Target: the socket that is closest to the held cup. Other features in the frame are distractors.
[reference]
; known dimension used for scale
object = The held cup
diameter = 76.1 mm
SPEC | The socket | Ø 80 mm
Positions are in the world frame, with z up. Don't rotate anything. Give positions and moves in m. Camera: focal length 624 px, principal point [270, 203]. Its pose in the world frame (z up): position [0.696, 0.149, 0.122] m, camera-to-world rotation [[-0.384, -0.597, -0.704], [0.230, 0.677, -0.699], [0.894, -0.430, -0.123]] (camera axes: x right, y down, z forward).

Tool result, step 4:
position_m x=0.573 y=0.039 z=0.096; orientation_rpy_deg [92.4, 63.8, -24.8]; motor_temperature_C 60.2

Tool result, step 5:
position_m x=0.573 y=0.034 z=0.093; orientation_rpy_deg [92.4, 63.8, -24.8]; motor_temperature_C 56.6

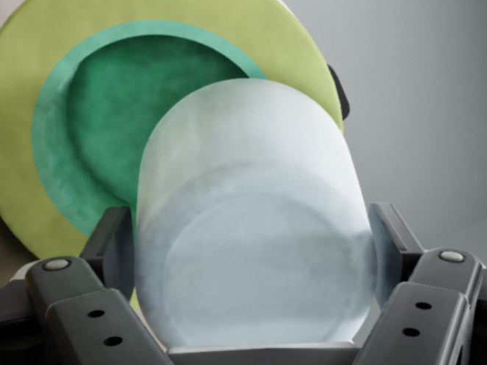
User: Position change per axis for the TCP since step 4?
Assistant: x=0.000 y=-0.005 z=-0.003
